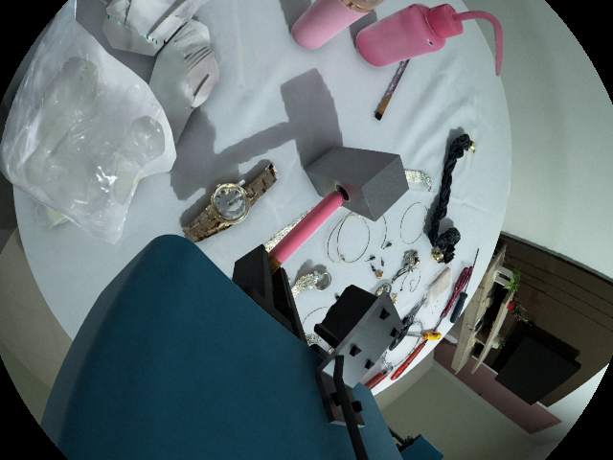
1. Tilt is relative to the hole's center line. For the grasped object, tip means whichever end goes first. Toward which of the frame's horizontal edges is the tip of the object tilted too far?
Toward the top edge

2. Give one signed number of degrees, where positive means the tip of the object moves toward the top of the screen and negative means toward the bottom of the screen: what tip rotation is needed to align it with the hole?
-4

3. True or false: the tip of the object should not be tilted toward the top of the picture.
True

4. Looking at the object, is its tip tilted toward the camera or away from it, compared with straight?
away

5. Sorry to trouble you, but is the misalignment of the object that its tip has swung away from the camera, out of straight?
Yes
